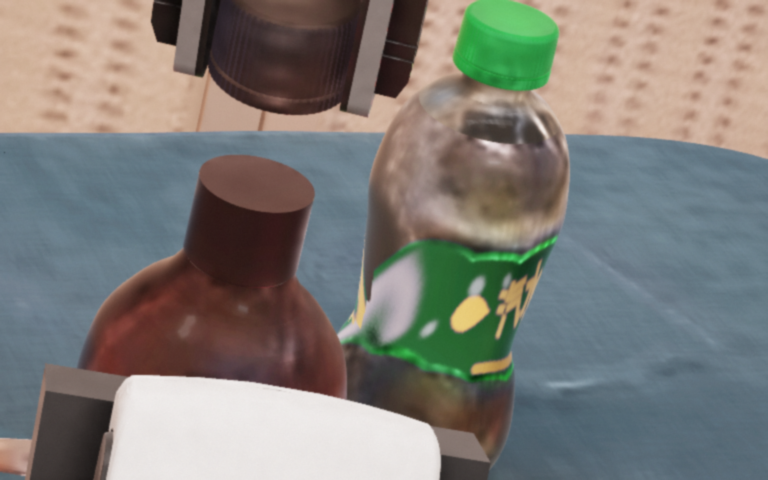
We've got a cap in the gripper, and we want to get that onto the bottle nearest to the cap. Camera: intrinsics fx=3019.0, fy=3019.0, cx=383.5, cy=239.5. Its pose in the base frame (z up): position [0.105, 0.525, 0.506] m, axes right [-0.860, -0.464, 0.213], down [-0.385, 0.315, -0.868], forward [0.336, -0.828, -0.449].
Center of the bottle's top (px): (257, 182)
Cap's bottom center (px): (278, 77)
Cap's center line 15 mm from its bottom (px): (289, 21)
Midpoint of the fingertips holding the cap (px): (282, 51)
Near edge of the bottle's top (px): (251, 208)
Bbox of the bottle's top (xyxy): [199, 154, 315, 211]
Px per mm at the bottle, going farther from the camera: 1.9
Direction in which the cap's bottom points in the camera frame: [-0.18, 0.81, 0.55]
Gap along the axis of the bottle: 31 mm
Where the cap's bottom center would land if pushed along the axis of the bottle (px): (252, 195)
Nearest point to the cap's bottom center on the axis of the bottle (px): (283, 65)
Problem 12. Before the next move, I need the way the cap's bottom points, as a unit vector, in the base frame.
[0.03, -0.12, -0.99]
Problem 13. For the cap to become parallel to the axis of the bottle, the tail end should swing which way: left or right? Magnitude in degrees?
1.3° right
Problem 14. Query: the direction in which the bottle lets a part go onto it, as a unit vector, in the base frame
[0.00, 0.00, -1.00]
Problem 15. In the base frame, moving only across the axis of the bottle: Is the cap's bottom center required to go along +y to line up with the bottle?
No
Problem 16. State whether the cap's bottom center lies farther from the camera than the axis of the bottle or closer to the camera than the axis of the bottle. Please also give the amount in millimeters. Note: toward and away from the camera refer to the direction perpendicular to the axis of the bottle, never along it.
7 mm closer
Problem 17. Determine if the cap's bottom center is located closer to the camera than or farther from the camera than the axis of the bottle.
Closer
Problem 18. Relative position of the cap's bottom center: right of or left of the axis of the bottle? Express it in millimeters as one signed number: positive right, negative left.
0
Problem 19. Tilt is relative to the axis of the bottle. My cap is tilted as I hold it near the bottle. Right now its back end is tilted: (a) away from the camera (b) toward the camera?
b
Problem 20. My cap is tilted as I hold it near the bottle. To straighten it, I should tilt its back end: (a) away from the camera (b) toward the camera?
a
